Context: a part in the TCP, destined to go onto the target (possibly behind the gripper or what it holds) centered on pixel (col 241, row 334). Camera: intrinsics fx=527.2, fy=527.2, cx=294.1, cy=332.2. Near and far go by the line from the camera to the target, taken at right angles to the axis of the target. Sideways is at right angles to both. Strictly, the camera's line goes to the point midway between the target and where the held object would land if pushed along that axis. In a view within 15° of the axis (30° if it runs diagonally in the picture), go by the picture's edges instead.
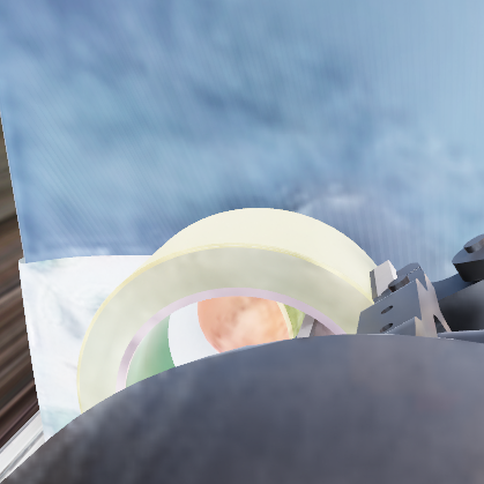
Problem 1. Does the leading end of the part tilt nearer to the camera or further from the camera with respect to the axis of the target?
further
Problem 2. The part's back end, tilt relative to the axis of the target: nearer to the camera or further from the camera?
nearer
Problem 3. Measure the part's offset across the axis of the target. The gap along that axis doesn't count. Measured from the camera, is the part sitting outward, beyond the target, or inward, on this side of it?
Inward
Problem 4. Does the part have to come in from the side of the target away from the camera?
No
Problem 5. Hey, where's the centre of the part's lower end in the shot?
[264, 344]
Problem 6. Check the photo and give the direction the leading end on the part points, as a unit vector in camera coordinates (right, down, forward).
[0.06, -0.41, 0.91]
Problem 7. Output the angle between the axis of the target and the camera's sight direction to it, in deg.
30 degrees
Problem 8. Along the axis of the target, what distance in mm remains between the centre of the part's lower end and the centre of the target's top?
7.4 mm
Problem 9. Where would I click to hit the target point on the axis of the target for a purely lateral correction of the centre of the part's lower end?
[237, 343]
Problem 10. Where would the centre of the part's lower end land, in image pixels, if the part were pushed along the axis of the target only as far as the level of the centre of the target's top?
[267, 335]
